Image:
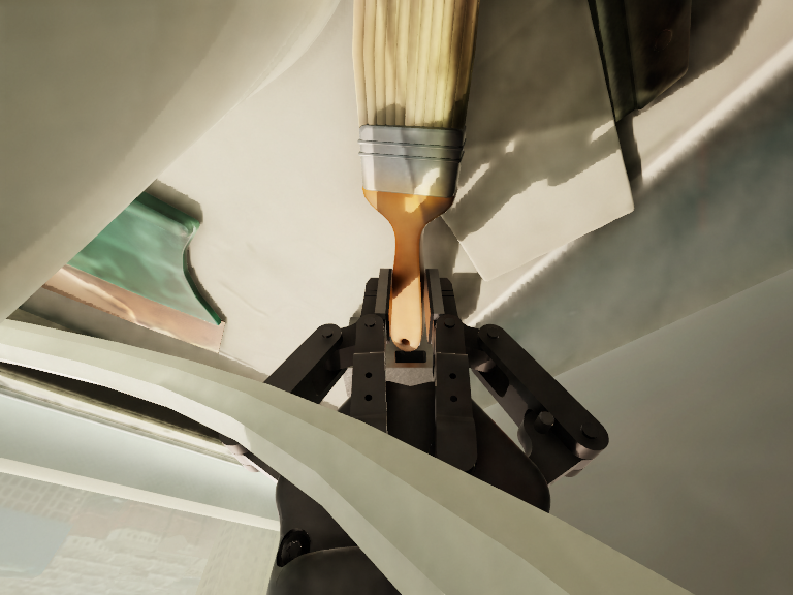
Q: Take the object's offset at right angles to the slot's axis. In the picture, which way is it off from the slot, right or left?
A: left
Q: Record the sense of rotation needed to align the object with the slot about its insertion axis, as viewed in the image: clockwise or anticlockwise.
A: anticlockwise
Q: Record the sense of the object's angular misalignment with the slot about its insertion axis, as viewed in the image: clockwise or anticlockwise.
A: clockwise
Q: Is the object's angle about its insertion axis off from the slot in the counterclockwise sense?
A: No.
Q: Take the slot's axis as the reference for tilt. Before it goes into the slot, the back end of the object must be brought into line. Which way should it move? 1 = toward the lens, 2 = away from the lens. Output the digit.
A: 2
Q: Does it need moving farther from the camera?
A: No.
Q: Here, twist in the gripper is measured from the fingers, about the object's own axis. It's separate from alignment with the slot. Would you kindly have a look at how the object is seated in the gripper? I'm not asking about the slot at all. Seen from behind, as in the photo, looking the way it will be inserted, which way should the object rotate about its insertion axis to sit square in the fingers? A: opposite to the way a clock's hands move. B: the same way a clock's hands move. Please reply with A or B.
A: A
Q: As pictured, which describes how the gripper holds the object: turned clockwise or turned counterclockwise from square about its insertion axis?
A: It's held turned clockwise from square.
